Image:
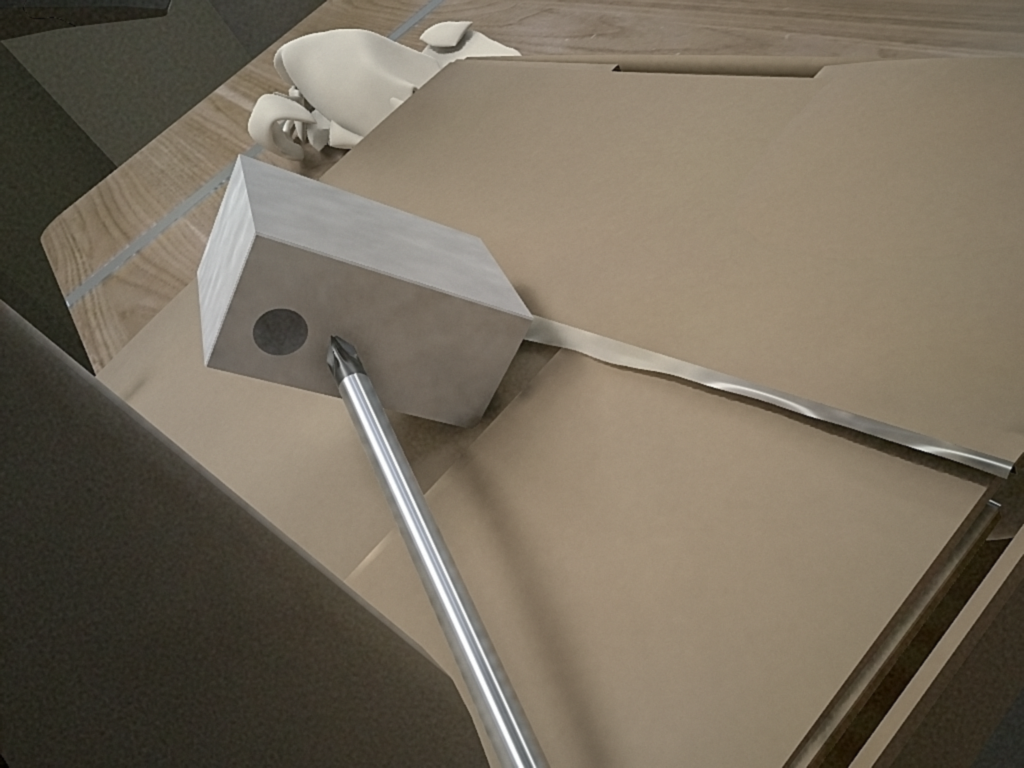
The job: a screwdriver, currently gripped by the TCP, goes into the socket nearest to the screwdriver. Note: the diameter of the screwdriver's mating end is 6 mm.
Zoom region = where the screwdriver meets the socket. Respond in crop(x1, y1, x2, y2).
crop(210, 210, 440, 440)
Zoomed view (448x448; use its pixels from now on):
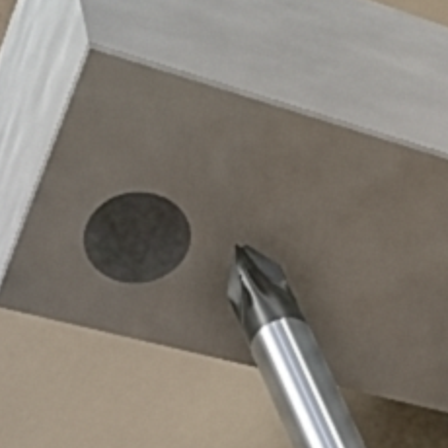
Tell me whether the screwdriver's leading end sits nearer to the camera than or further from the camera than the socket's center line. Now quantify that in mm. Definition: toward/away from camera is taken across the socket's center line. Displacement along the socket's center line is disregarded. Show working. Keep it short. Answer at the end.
Leading end at x=240, y=249, socket at x=137, y=238
Gap along the axis ≈ 2.6 mm
Pushed straight in, it lands at x=236, y=236
Its miss has a component of 21.7 px further from the camera
Scale that way ≈ 8.6 px/mm
Offset = 21.7 / 8.6 = 2.5 mm
Final answer: Further, 2.5 mm
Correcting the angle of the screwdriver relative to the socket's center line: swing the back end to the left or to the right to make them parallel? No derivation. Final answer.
Left
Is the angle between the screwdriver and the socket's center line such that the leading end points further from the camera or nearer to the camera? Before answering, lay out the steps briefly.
Leading end at x=240, y=249
20 mm back along its center line: x=299, y=383
If it were straight, that would be at x=272, y=357
The difference has a component of 35.1 px further from the camera
At about 8.81 px/mm, that's 35.1 / 8.81 = 4.0 mm
Its back end leans asin(4.0 / 20) = 12° that way, so its leading end points nearer to the camera
Final answer: Nearer
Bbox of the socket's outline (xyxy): [83, 191, 190, 283]
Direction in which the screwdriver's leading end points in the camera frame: [-0.40, -0.66, 0.63]
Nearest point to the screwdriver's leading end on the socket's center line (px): x=140, y=251
